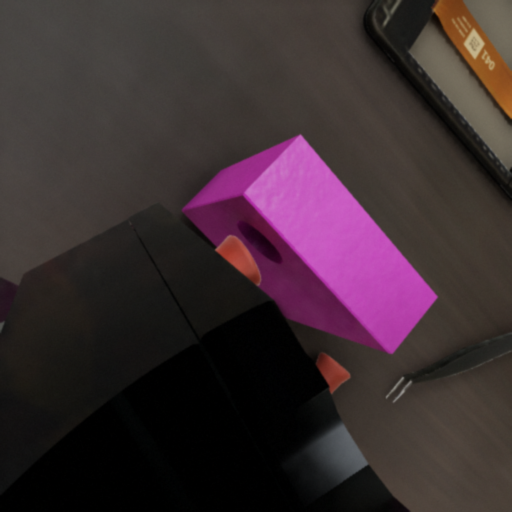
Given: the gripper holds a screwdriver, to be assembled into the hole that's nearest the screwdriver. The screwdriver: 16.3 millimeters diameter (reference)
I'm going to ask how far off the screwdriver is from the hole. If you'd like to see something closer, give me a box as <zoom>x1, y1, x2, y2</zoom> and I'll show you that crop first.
<zoom>210, 190, 310, 290</zoom>
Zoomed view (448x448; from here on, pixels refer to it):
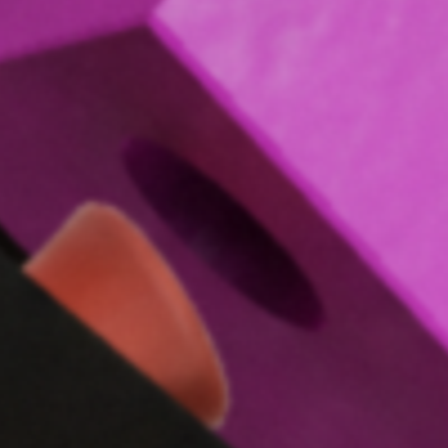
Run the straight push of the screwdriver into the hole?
Not yet. Swing the screwdriver's tail end 16 degrees right, pivoting on its leading end. Move the screwdriver 3.4 mm farther from the camera. Then guide it straight in.
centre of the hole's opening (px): x=221, y=235
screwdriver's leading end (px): x=162, y=309
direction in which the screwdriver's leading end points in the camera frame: [0.83, -0.50, 0.24]
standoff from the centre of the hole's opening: 7.1 mm
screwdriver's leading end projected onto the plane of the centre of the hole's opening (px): x=235, y=230
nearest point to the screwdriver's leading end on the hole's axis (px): x=149, y=312
